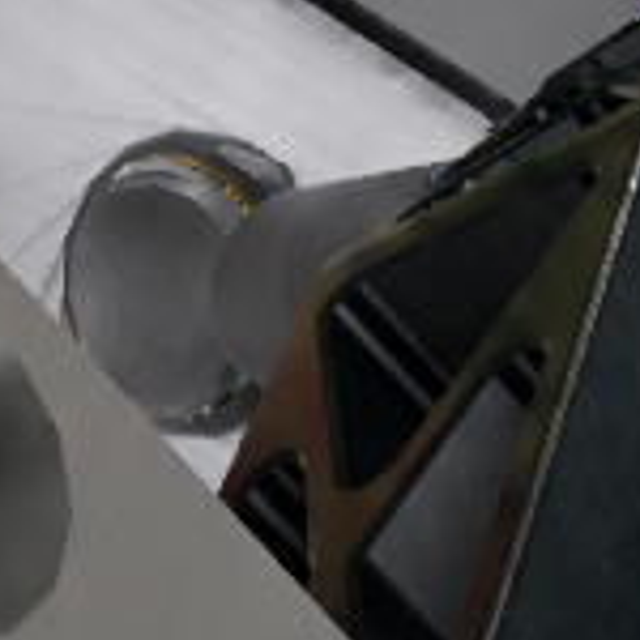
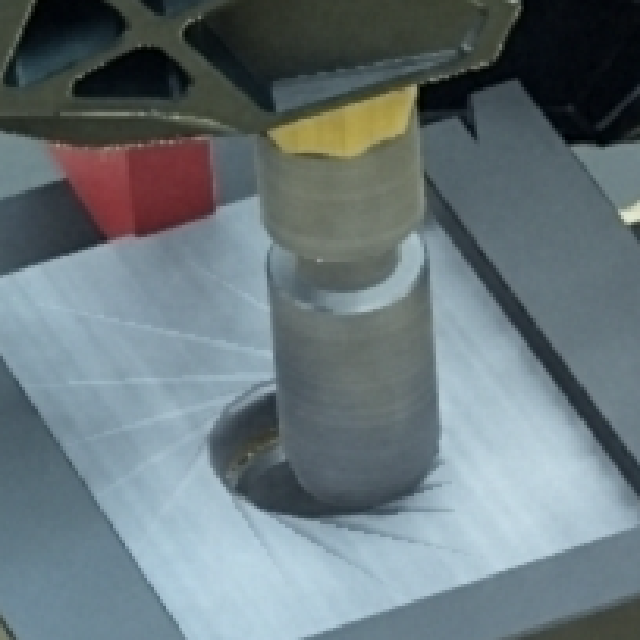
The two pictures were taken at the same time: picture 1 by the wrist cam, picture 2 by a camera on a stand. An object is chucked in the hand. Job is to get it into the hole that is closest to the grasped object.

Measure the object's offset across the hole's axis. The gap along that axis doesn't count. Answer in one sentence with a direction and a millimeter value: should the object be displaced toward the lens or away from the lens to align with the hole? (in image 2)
It should be displaced 4 mm away from the lens.
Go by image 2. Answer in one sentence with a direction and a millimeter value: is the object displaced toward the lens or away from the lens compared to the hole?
It is displaced 4 mm toward the lens.
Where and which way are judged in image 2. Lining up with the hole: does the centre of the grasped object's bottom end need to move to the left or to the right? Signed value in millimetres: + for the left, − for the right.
3
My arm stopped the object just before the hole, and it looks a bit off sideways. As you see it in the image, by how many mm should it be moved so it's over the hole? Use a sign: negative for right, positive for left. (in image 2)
+3 mm
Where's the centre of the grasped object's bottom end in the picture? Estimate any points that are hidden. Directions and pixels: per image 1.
(281, 299)
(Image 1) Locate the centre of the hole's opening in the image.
(199, 282)
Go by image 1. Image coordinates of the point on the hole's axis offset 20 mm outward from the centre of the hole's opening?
(401, 249)
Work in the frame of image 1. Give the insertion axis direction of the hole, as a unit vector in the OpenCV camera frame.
[-0.56, 0.23, 0.80]
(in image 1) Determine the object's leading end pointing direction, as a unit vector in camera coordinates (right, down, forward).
[-0.56, 0.23, 0.79]
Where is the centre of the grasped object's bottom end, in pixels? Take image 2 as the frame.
(363, 465)
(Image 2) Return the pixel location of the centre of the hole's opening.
(323, 442)
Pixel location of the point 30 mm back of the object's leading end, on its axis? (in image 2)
(338, 156)
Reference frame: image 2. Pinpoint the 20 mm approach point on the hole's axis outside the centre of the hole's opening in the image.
(305, 237)
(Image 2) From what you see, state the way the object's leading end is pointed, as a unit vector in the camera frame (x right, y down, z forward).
[0.08, 0.76, 0.64]
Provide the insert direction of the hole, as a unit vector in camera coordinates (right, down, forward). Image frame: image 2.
[0.08, 0.77, 0.63]
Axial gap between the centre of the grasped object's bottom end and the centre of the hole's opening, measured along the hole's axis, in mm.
1 mm
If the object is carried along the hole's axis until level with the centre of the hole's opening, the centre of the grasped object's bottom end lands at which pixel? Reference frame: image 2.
(364, 474)
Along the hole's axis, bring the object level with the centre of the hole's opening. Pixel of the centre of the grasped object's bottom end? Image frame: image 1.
(273, 300)
